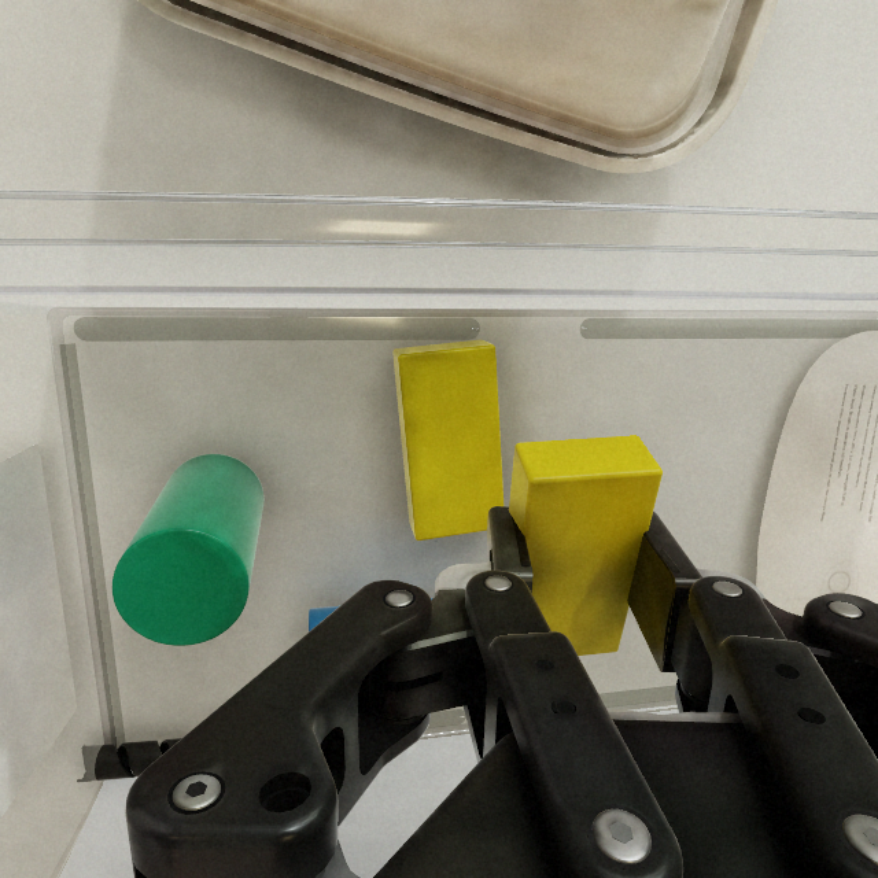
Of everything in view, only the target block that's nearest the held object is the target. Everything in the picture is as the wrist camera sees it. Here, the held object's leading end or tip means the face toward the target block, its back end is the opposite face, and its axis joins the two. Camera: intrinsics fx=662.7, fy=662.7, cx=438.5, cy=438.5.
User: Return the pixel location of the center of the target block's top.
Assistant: (455, 446)
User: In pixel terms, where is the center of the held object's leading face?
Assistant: (561, 535)
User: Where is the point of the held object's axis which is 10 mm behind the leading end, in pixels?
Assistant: (573, 562)
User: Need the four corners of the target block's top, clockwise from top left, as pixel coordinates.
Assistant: (397, 354), (496, 344), (506, 529), (415, 543)
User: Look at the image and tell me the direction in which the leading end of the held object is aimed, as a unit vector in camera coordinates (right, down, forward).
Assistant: [-0.13, -0.55, 0.82]
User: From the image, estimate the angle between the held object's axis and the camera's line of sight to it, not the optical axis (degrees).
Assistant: 46°
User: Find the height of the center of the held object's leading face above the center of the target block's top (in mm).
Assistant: 44.5 mm
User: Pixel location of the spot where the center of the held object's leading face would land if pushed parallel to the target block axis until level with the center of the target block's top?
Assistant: (510, 478)
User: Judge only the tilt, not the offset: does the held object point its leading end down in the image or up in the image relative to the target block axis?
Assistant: Up
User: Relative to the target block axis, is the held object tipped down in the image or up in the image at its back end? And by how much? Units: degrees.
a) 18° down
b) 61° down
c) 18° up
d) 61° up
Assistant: a
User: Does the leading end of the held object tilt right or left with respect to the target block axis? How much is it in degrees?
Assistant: Right, 3°
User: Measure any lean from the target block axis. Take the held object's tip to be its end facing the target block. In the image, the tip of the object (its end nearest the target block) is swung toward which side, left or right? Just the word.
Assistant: right
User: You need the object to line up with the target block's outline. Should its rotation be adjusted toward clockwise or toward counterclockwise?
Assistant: It should be adjusted toward counterclockwise.
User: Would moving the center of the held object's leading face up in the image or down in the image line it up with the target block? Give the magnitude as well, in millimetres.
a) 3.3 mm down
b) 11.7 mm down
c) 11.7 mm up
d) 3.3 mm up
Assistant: c
